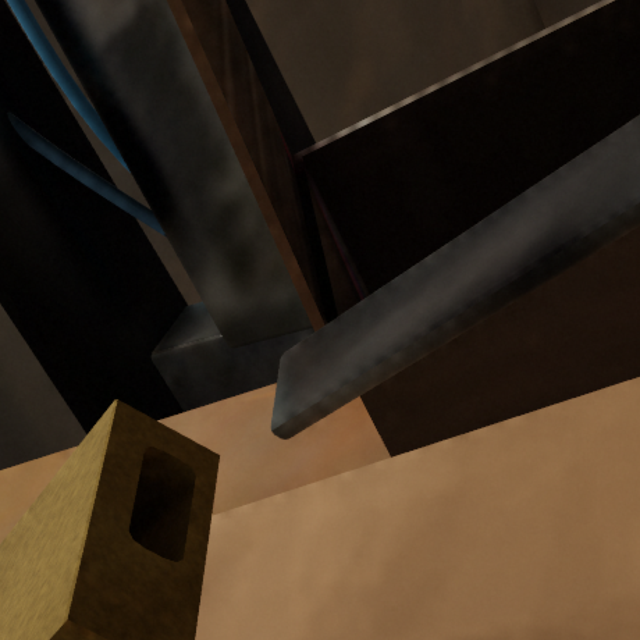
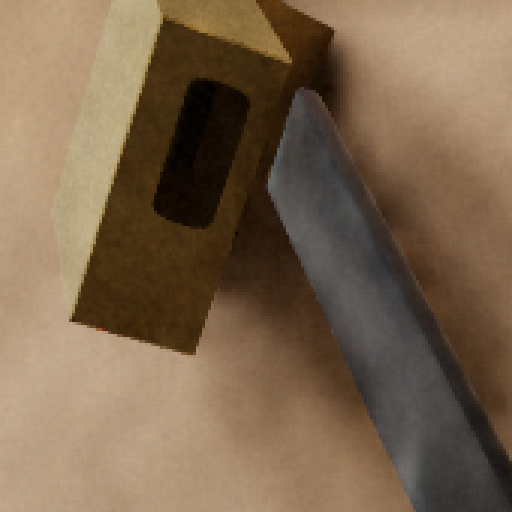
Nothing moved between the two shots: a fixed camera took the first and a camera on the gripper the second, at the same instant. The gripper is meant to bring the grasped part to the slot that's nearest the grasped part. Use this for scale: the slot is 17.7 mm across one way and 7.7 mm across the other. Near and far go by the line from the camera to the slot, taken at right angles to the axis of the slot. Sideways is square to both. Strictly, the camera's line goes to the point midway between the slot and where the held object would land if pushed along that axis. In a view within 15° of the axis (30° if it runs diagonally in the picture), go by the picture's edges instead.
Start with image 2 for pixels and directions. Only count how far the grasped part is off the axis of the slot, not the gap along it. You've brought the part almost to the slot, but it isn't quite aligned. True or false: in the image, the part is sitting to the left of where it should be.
False
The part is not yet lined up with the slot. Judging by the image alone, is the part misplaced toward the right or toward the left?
Toward the right
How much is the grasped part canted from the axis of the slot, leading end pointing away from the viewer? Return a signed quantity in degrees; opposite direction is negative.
-13
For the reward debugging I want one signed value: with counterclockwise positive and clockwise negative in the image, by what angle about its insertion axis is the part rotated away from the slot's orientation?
4°
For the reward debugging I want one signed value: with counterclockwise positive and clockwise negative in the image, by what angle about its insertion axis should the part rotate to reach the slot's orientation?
-4°
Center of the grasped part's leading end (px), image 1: [281, 398]
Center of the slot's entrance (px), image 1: [163, 502]
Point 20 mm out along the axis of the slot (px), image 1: [253, 401]
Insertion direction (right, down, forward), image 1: [-0.51, 0.61, 0.60]
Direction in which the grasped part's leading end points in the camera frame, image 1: [-0.61, 0.42, 0.67]
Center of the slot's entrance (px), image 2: [200, 155]
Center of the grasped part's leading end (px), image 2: [291, 138]
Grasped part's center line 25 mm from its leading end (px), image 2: [348, 255]
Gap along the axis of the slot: 16.1 mm
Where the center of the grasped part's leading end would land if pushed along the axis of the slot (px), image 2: [270, 100]
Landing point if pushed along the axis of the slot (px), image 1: [210, 476]
